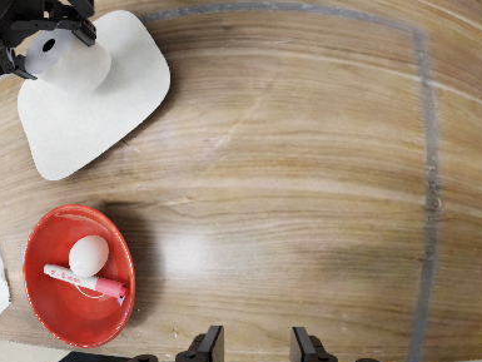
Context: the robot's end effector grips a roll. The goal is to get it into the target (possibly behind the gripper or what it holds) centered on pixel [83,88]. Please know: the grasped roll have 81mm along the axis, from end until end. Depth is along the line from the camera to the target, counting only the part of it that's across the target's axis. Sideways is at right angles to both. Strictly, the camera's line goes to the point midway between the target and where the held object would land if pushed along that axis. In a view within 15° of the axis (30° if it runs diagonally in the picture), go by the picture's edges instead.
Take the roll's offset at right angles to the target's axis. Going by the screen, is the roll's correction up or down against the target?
The correction is down on the screen.

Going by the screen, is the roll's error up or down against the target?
The error is up on the screen.

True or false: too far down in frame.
False
